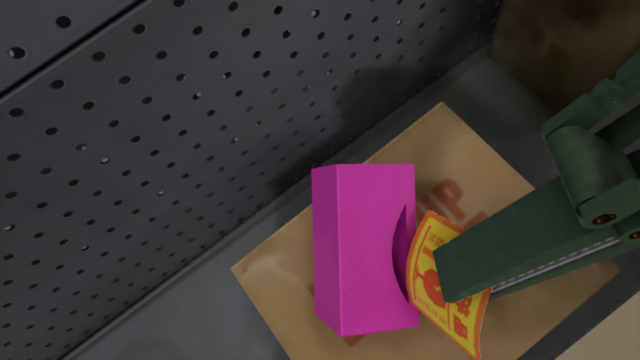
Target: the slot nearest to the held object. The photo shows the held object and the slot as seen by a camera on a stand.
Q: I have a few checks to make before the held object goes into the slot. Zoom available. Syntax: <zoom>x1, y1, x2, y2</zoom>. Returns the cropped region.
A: <zoom>340, 170, 530, 360</zoom>
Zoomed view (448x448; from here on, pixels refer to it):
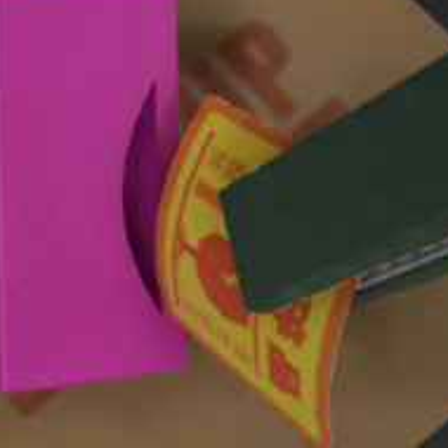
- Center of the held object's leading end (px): x=173, y=207
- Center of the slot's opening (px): x=140, y=198
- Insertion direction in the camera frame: [-0.30, 0.03, 0.95]
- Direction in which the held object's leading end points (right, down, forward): [-0.41, -0.29, 0.87]
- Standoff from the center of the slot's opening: 15.7 mm
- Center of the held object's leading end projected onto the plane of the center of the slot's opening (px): x=138, y=197
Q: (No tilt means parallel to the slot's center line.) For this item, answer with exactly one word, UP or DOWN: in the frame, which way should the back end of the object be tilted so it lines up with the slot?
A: UP
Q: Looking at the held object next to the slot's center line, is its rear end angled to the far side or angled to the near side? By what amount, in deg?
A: Far side, 13°
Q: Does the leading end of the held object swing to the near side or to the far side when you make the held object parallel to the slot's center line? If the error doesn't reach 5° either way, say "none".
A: Far side
